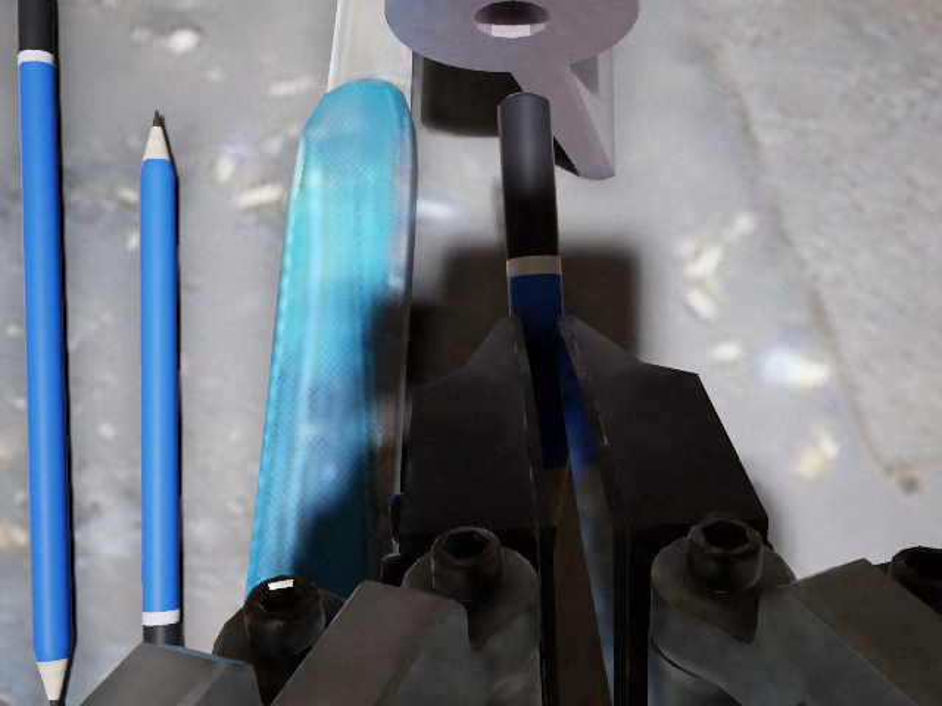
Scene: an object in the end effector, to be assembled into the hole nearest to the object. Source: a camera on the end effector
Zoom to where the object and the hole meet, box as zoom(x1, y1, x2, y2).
zoom(230, 0, 650, 420)
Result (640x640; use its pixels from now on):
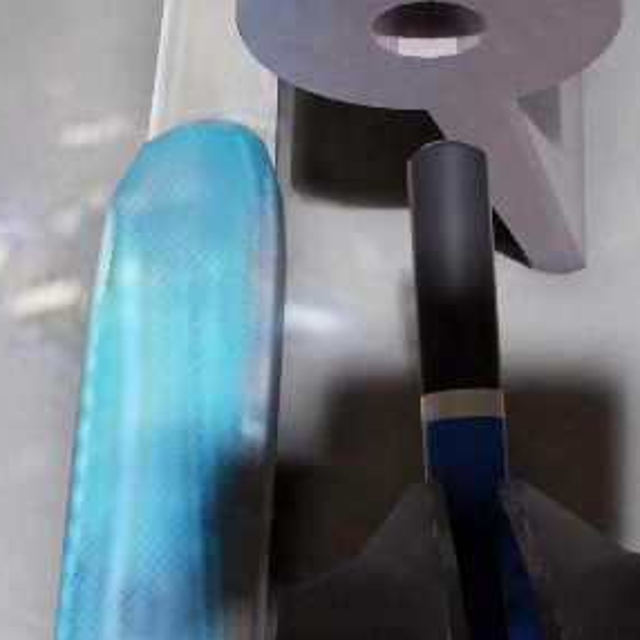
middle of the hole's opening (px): [428, 30]
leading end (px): [446, 144]
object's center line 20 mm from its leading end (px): [459, 357]
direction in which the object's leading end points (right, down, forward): [-0.06, -1.00, 0.05]
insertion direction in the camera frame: [0.00, -0.99, 0.12]
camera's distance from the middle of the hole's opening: 14.1 cm
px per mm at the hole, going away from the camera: 5.1
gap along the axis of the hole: 10.5 mm
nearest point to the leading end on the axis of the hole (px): [429, 138]
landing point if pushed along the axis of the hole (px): [446, 37]
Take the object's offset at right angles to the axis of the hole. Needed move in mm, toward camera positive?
1.6 mm
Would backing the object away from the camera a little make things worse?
Yes
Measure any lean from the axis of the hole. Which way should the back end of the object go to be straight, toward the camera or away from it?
Toward the camera, by 4°.
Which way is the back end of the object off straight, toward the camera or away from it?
Away from the camera, by 4°.
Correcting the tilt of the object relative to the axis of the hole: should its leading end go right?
yes
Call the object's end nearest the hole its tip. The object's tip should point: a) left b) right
b
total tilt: 5 deg
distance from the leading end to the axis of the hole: 2.2 mm
